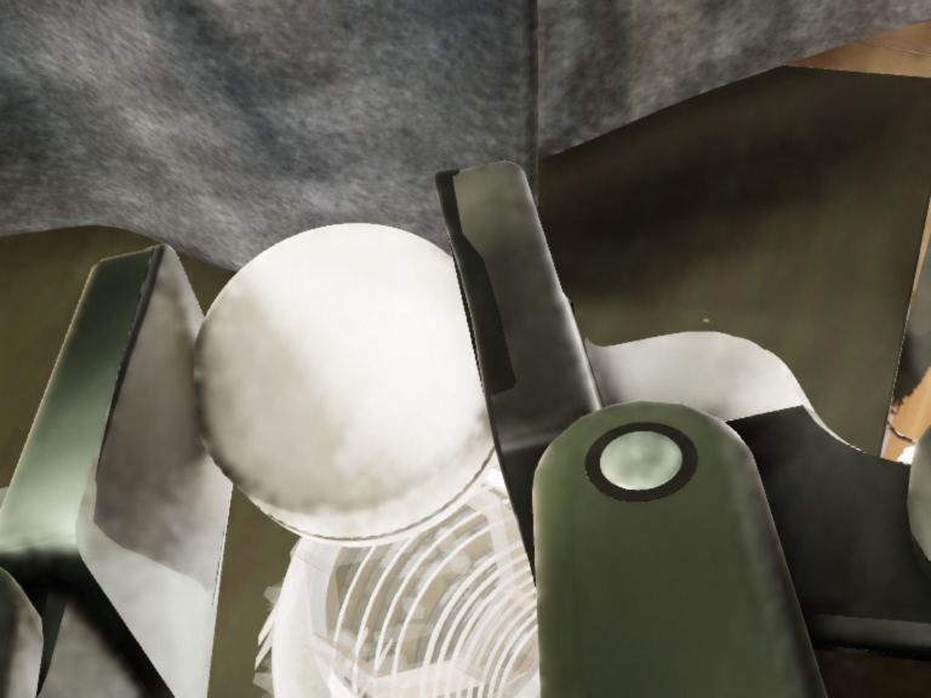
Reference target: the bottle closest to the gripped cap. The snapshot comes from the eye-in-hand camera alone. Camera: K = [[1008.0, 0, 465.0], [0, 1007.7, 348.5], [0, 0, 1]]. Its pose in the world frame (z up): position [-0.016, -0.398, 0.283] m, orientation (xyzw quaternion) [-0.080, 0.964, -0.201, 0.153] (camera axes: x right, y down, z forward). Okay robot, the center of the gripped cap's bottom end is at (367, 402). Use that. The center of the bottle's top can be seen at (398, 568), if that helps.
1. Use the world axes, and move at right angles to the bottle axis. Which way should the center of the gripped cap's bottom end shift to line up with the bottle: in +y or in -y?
+y
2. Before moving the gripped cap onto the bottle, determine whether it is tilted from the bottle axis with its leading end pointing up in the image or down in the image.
up
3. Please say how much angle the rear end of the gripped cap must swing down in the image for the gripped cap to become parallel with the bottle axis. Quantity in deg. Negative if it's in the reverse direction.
-3
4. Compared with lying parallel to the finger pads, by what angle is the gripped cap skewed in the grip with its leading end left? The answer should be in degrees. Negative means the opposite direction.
-1
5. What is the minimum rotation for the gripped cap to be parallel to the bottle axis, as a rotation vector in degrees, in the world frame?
[1, 8, 0]
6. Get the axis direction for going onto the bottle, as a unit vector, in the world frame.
[0.00, 0.00, -1.00]
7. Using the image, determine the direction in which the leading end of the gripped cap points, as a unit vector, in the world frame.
[0.14, -0.01, -0.99]
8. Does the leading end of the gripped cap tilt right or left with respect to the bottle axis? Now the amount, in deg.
left, 8°
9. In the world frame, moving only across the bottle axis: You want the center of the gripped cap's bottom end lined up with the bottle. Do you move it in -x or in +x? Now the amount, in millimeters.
-x, 5 mm
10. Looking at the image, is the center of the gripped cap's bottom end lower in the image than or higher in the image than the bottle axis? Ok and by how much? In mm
higher, 15 mm
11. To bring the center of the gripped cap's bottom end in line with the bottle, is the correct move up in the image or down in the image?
down
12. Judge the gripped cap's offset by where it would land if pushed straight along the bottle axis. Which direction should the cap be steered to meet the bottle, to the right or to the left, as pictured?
It should be steered to the right.
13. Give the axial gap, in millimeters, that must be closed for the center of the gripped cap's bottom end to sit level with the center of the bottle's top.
5 mm
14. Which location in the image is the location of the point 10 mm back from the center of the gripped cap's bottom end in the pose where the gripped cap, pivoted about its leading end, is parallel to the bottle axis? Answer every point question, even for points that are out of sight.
(328, 361)
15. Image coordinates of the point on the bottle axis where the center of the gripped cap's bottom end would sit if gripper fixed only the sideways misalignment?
(380, 556)
